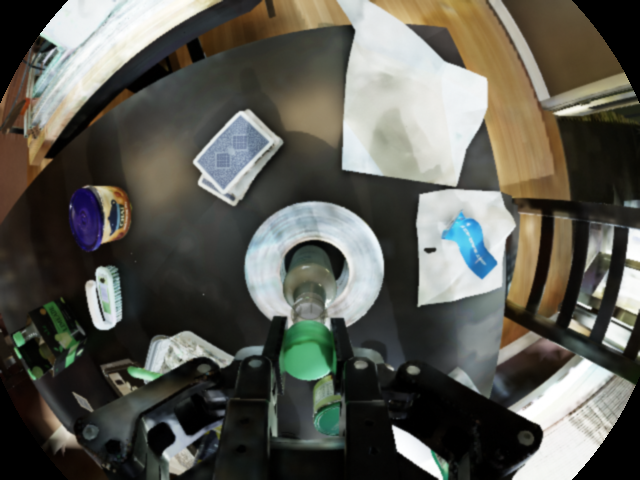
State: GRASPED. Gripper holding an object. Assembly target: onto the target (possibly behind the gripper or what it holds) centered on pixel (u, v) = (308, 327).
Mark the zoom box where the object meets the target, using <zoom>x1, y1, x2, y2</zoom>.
<zoom>250, 270, 360, 380</zoom>
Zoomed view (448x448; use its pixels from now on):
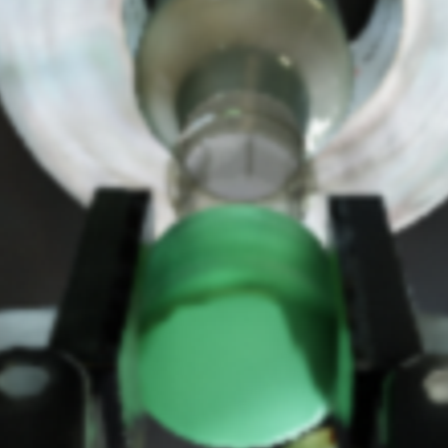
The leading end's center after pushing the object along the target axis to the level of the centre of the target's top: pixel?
(240, 199)
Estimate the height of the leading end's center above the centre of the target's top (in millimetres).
24.5 mm
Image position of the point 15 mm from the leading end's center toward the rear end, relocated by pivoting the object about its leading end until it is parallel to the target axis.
(237, 355)
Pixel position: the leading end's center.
(238, 286)
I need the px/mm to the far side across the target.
5.6
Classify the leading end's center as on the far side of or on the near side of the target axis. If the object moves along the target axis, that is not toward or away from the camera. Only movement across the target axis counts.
near side
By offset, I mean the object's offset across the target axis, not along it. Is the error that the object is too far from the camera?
No
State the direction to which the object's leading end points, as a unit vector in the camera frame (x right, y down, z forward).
[-0.04, -0.17, 0.98]
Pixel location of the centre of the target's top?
(239, 232)
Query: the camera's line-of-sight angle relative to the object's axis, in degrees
33.7°
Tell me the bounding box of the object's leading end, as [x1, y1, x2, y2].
[141, 202, 336, 361]
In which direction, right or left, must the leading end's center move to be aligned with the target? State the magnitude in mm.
0.0 mm
